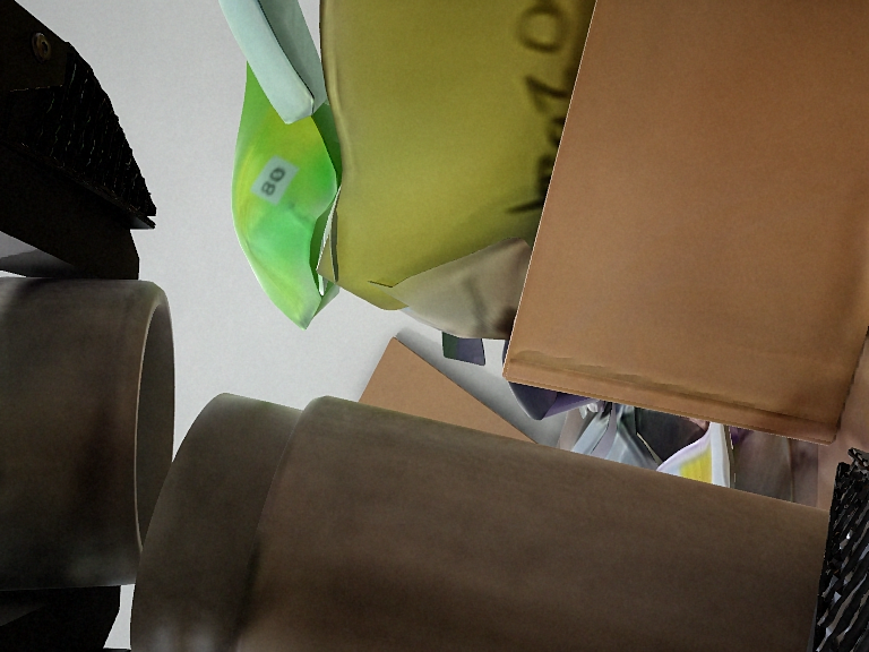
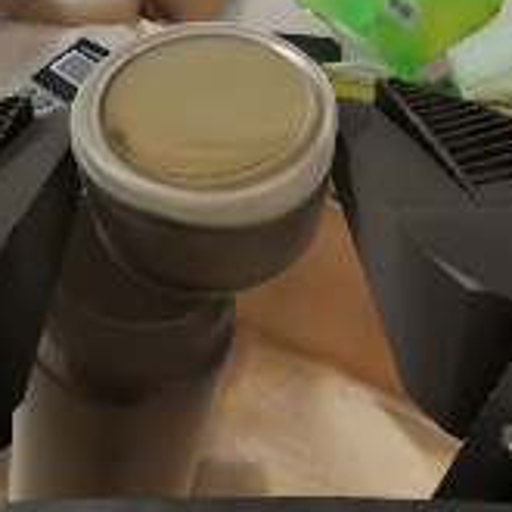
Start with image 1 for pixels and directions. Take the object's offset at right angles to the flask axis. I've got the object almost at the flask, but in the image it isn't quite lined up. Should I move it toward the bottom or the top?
bottom
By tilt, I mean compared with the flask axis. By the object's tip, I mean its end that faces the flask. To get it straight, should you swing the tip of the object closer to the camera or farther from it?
closer
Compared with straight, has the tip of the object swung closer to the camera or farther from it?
farther
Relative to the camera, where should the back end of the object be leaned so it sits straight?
Away from the camera
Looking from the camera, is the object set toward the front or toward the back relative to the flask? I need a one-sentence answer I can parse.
It is set toward the back.
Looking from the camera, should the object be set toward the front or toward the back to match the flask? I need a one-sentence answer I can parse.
It should be set toward the front.
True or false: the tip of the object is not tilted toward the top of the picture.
False
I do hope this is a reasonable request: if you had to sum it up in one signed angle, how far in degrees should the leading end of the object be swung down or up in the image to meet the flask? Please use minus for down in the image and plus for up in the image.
-14°
